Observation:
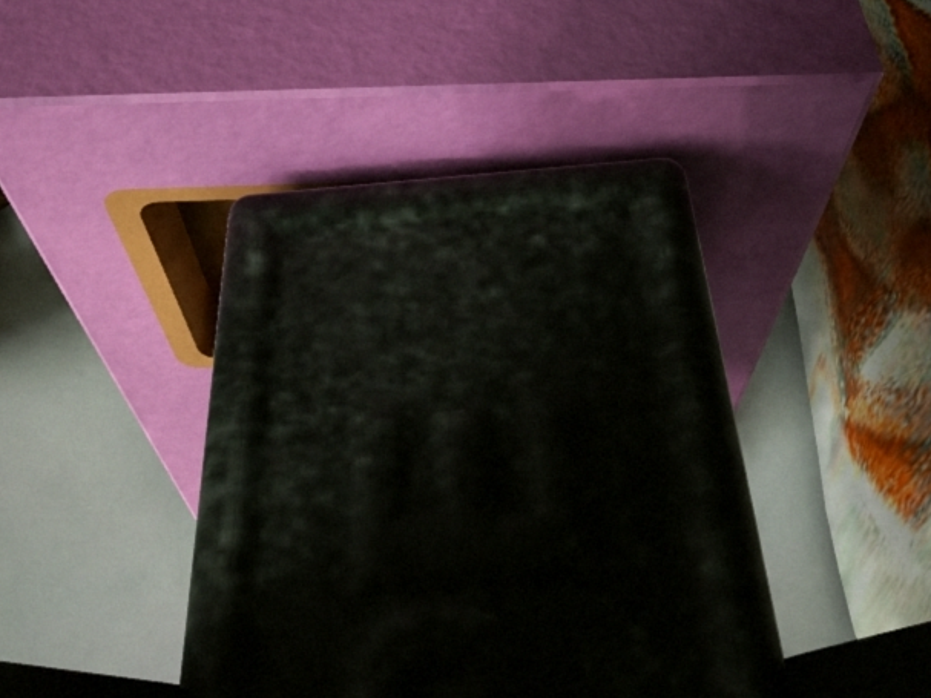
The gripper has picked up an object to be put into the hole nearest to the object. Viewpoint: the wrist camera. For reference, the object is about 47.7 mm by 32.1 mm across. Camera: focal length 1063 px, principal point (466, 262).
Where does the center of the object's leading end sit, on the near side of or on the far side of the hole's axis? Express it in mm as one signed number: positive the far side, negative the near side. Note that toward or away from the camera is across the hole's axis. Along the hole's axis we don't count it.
-11

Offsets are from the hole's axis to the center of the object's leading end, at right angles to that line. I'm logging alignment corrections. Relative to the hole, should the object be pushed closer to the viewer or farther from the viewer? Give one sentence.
It should be pushed farther from the viewer.

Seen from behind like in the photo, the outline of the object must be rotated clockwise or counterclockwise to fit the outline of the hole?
clockwise

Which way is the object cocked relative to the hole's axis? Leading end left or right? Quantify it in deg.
0.6 degrees left

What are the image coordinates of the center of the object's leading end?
(466, 254)

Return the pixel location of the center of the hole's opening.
(375, 283)

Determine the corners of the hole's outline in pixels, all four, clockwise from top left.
(134, 202), (590, 188), (568, 347), (201, 359)

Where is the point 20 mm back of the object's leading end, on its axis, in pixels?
(474, 410)

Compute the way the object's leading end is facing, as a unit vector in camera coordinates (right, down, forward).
[-0.04, -0.83, 0.56]

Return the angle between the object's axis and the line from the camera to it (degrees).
55.3

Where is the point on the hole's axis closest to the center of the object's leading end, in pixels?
(374, 305)

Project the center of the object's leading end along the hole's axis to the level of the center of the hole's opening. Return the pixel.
(465, 231)

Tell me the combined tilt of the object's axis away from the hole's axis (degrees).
0.7
